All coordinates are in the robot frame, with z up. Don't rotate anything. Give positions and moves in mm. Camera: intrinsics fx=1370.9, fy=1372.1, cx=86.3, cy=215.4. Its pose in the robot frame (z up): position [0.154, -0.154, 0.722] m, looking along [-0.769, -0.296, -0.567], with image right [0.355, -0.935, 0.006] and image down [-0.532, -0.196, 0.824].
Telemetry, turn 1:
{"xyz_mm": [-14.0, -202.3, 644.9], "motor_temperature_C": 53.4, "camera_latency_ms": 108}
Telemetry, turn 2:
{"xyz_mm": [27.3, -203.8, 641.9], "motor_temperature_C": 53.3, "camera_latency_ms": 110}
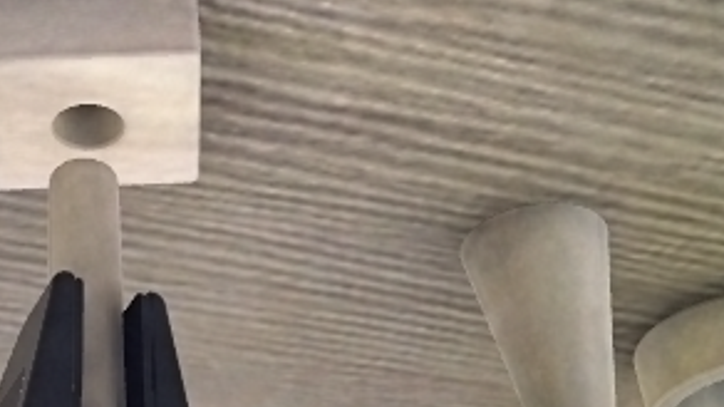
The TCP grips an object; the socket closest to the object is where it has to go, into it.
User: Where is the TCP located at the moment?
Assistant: [27.3, -203.8, 641.9]

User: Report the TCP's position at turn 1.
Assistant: [-14.0, -202.3, 644.9]

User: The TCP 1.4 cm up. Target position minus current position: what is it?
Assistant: [0.0, 0.0, 14.0]
